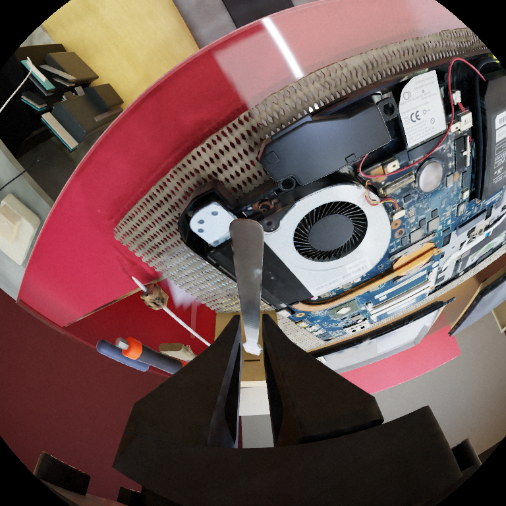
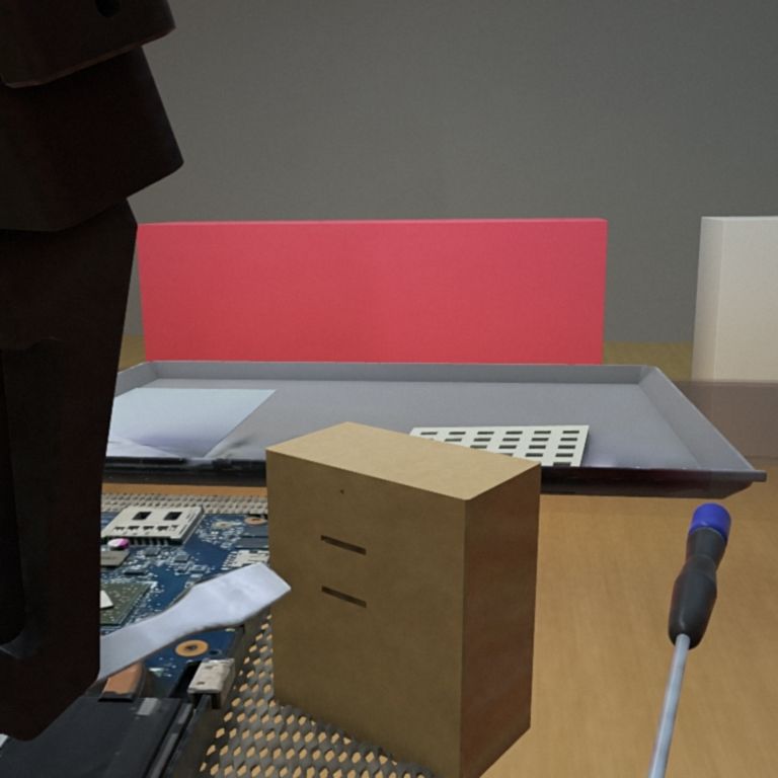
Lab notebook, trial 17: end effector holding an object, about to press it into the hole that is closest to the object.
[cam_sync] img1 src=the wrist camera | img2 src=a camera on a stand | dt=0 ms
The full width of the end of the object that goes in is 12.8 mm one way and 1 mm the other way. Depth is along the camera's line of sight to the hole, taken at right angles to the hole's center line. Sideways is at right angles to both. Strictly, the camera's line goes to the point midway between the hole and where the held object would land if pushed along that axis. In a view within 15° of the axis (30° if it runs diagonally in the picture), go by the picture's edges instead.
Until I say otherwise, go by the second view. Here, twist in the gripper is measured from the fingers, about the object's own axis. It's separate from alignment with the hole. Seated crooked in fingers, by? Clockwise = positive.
+18°
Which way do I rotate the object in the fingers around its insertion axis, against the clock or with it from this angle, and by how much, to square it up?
Against the clock, 18°
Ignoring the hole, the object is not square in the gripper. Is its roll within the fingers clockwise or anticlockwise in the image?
Clockwise
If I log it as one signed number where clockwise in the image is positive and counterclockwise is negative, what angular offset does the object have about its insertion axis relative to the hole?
18°
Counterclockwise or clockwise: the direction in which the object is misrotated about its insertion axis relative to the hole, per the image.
clockwise
